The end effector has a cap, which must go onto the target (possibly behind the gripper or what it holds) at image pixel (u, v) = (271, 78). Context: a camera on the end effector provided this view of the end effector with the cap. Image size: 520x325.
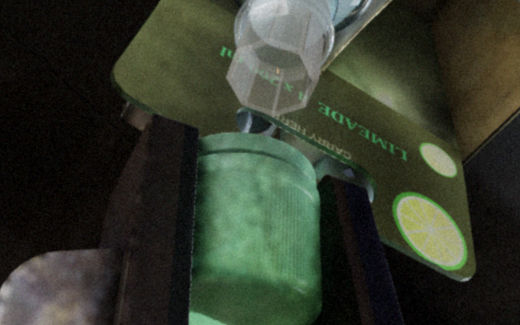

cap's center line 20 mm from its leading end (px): (233, 294)
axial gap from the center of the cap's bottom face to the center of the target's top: 34.6 mm
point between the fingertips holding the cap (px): (237, 189)
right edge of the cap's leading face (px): (313, 188)
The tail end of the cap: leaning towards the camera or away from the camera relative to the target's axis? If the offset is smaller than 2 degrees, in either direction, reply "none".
away
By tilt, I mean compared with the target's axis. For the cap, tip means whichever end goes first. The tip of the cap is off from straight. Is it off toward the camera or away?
toward
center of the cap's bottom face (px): (241, 178)
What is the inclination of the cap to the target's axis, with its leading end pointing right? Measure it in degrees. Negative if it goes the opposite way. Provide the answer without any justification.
-10
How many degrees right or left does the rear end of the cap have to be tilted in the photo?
10° left.
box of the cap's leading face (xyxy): [168, 131, 315, 217]
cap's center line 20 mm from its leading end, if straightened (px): (214, 276)
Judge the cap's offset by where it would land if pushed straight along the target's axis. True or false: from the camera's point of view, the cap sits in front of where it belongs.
True
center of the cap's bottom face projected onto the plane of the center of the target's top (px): (271, 71)
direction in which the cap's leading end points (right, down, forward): [0.05, -0.72, 0.70]
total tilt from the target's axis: 14 degrees
